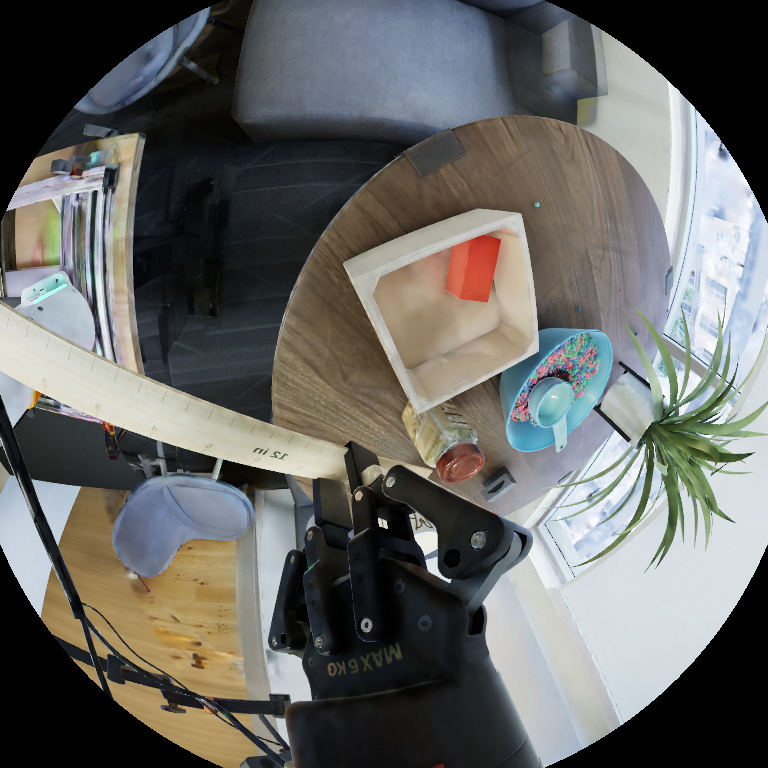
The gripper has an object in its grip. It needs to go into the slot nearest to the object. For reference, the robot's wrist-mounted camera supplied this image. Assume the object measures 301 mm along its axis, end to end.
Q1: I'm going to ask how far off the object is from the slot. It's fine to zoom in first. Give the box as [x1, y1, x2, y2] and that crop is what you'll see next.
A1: [370, 400, 530, 560]
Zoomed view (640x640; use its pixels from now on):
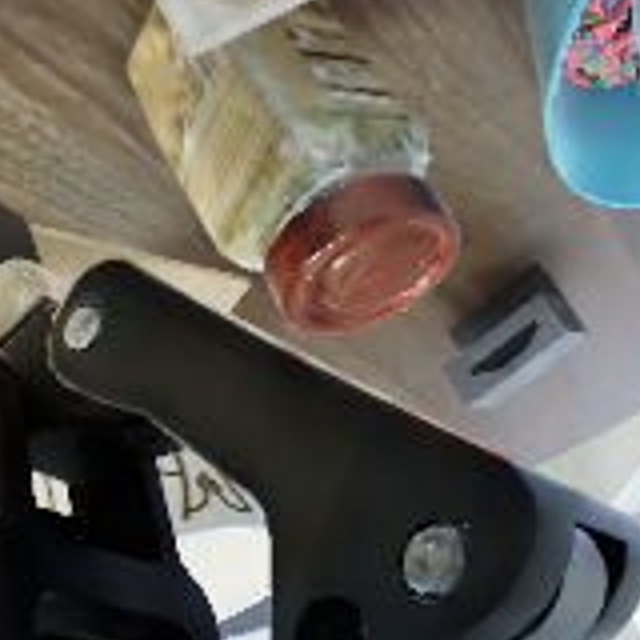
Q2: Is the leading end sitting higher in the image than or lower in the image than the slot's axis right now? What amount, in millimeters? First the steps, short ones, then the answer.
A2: Leading end at [197, 326], slot at [506, 352]
Gap along the axis ≈ 249.2 mm
Pushed straight in, it lands at [503, 363]
Its miss has a component of 10.1 px toward the bottom of the picture
Scale that way ≈ 2.45 px/mm
Offset = 10.1 / 2.45 = 4.1 mm
=> 4.1 mm lower
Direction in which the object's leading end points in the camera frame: [0.59, 0.35, 0.73]
